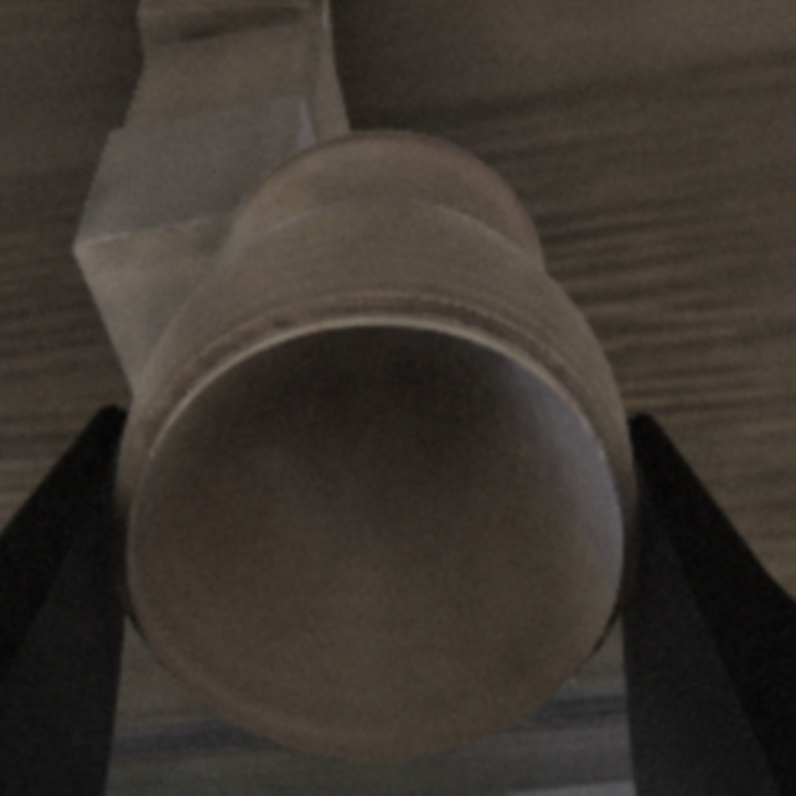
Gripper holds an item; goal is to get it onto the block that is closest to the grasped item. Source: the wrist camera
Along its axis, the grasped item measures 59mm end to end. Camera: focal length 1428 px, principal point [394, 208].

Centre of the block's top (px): [209, 316]
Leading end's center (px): [378, 286]
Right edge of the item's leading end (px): [542, 306]
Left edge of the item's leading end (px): [211, 265]
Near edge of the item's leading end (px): [401, 127]
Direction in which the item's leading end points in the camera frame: [0.00, -0.35, 0.94]

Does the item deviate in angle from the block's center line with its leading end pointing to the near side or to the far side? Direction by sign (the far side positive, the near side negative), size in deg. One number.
+14.0

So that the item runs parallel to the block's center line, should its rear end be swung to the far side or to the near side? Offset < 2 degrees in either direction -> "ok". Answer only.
Far side

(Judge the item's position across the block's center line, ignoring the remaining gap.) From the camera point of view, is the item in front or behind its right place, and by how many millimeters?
In front, 13 mm

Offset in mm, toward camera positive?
13 mm
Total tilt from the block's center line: 14.0 degrees
